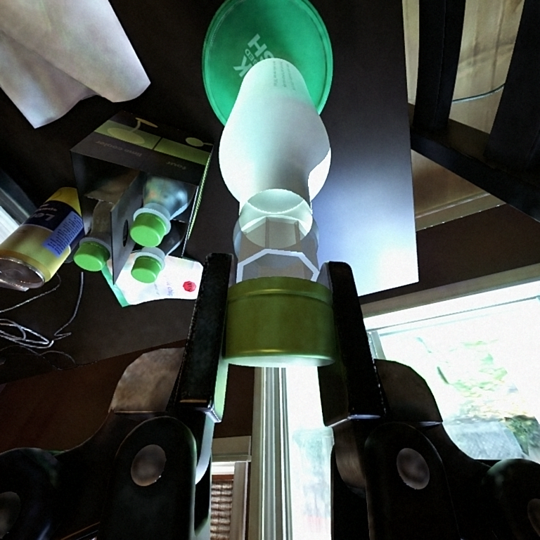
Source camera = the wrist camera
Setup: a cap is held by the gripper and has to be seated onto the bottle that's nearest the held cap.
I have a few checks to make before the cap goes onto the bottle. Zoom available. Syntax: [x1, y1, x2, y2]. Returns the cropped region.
[200, 200, 400, 400]
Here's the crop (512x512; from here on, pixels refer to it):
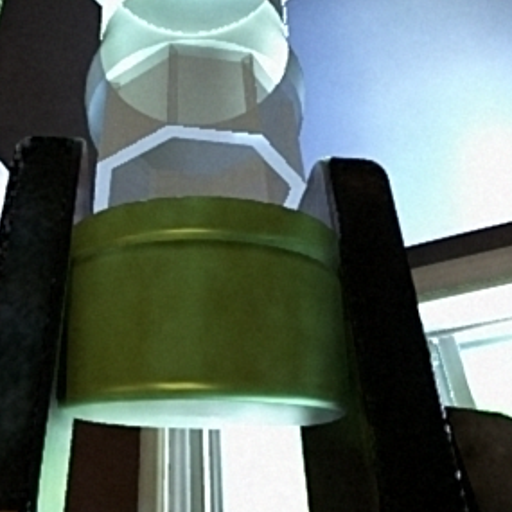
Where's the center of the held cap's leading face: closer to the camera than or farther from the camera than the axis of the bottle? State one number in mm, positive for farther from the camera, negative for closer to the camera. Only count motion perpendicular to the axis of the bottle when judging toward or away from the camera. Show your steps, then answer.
Leading end at [200, 250], bottle at [196, 202]
Gap along the axis ≈ 3.9 mm
Pushed straight on, it lands at [199, 219]
Its miss has a component of 17.1 px farther from the camera
Scale that way ≈ 6.0 px/mm
Offset = 17.1 / 6.0 = 2.8 mm
=> 2.8
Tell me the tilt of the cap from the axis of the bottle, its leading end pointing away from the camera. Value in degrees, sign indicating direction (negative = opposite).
-16
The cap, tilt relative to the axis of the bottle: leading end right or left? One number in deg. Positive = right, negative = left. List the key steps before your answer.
Leading end at [200, 250]
10 mm back along its center line: [199, 349]
If it were straight, that would be at [202, 339]
The difference has a component of 2.7 px left
At about 10.71 px/mm, that's 2.7 / 10.71 = 0.3 mm
Its tail end leans asin(0.3 / 10) = 2° that way, so its leading end points right
=> 2
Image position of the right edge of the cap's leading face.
[336, 251]
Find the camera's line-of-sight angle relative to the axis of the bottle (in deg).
50
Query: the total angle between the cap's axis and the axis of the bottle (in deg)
16
